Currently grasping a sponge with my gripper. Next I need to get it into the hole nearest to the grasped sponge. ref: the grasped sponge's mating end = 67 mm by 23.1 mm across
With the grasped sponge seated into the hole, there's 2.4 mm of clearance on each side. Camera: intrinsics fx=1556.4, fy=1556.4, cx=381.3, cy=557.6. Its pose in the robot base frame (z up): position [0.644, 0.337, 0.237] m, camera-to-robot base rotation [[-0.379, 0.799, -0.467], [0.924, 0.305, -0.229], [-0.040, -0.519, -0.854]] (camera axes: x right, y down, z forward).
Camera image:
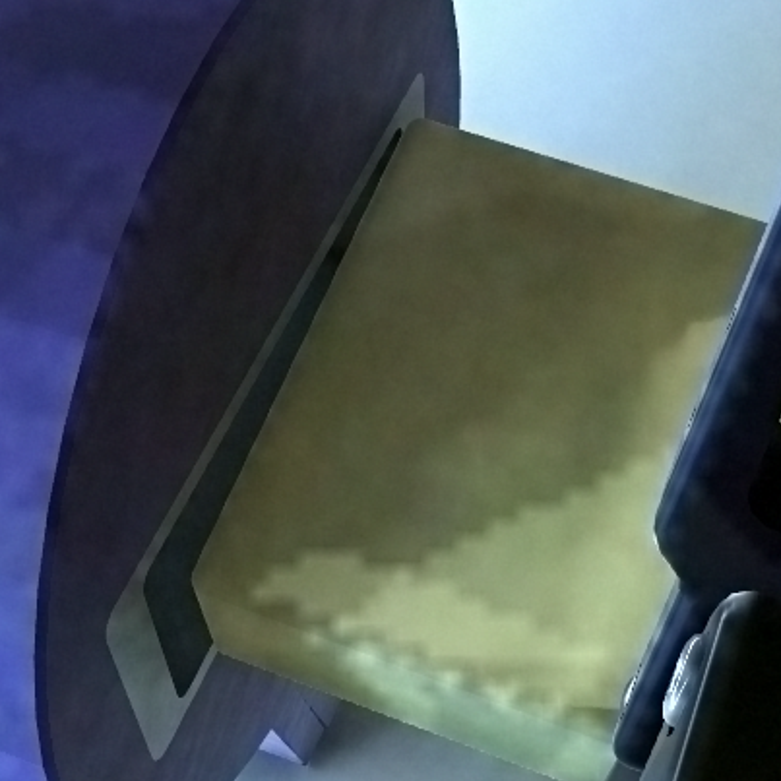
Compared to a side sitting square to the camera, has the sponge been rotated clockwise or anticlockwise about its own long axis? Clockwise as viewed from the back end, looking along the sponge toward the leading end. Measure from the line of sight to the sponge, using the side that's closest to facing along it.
clockwise
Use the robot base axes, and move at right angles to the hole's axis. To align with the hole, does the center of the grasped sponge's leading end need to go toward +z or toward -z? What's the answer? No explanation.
-z
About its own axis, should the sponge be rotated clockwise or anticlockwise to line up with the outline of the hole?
clockwise
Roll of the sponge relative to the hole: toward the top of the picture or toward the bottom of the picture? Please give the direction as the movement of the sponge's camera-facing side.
down
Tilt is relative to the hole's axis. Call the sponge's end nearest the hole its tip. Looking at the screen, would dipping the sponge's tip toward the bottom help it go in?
Yes
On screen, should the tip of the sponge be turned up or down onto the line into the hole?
down
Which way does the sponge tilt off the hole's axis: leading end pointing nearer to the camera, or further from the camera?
nearer
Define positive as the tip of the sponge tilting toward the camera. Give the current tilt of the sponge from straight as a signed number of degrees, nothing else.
4
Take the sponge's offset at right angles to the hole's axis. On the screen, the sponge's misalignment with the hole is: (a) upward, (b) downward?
(a) upward
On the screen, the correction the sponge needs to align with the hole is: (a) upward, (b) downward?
(b) downward
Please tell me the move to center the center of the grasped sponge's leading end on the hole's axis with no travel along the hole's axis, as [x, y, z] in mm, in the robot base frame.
[3.4, 0.0, -1.4]
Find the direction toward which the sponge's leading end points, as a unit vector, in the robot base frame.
[0.01, -1.00, 0.07]
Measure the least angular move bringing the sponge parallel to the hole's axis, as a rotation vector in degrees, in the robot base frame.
[4, 0, -1]
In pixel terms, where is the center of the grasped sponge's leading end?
(311, 378)
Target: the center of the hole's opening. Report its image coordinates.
(294, 404)
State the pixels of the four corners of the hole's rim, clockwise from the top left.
(402, 120), (407, 272), (180, 704), (140, 584)
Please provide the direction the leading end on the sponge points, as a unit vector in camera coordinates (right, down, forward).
[-0.93, -0.33, 0.17]
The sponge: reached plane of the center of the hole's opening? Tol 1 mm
yes
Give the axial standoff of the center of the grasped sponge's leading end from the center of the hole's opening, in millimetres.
0.9 mm
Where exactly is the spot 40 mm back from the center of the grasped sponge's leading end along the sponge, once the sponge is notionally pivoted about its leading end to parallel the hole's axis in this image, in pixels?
(628, 475)
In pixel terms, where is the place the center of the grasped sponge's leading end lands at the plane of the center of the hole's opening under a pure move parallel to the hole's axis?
(304, 376)
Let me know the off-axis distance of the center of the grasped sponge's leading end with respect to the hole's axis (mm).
3.7 mm
